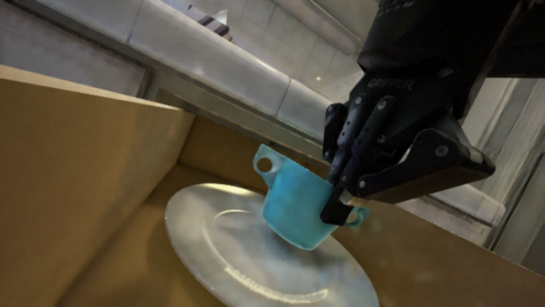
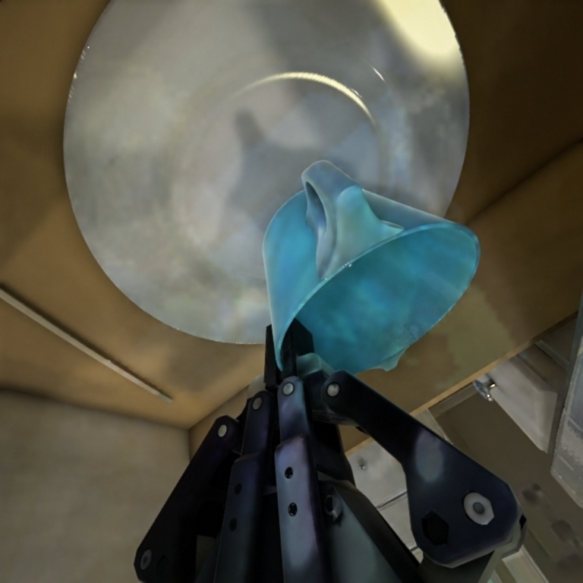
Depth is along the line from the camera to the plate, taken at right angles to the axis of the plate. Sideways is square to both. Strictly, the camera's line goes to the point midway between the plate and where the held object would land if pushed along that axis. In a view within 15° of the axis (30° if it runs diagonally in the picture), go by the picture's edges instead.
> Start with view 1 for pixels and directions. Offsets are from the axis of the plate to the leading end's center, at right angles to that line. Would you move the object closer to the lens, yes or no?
Yes
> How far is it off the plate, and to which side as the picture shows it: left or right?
7.3 mm to the right
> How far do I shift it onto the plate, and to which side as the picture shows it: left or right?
7.3 mm to the left
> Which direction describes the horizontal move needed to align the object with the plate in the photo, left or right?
Left
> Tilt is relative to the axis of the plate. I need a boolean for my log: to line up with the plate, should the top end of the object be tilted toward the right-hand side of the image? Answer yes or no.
no
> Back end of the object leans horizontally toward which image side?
Right
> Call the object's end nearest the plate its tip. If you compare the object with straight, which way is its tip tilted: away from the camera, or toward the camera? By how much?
Toward the camera, 5.2 degrees
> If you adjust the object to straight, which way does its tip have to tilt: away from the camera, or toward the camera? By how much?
Away from the camera, 5.2 degrees
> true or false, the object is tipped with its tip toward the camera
true
